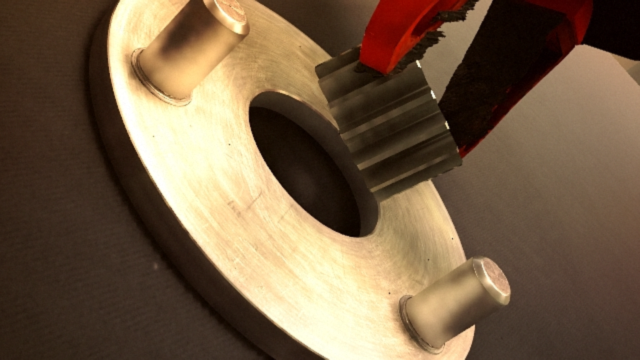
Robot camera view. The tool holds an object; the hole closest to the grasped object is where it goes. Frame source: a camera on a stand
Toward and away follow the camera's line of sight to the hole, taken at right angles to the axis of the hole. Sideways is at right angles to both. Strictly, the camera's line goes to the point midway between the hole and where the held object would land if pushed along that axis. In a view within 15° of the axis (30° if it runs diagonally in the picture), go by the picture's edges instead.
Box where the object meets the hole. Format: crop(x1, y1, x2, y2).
crop(200, 0, 470, 270)
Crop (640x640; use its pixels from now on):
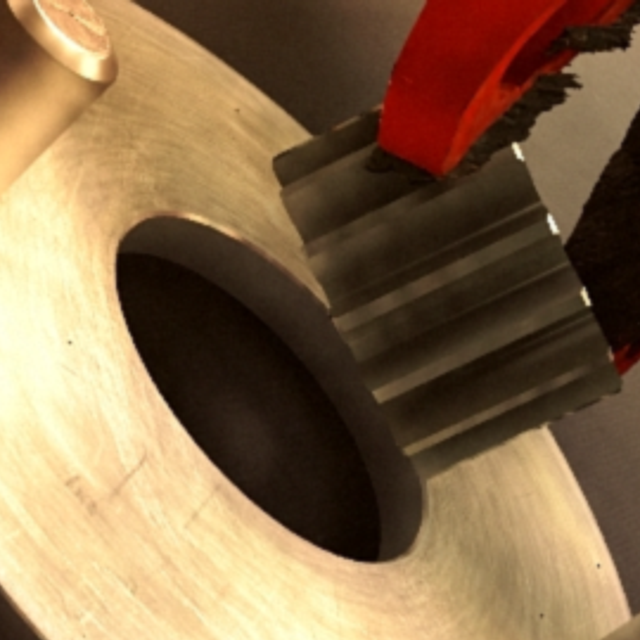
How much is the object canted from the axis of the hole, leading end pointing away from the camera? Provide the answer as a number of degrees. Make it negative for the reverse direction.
-18
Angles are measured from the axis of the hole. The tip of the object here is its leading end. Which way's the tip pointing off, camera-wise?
Toward the camera.
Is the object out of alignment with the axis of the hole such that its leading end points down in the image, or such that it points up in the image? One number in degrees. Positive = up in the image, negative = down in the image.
15
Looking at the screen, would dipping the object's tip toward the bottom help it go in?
Yes
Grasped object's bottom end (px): [350, 319]
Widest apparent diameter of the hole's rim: 424 px
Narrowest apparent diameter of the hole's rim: 185 px
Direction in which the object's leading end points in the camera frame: [-0.90, 0.42, 0.14]
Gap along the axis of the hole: 11.6 mm
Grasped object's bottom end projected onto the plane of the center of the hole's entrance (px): [282, 376]
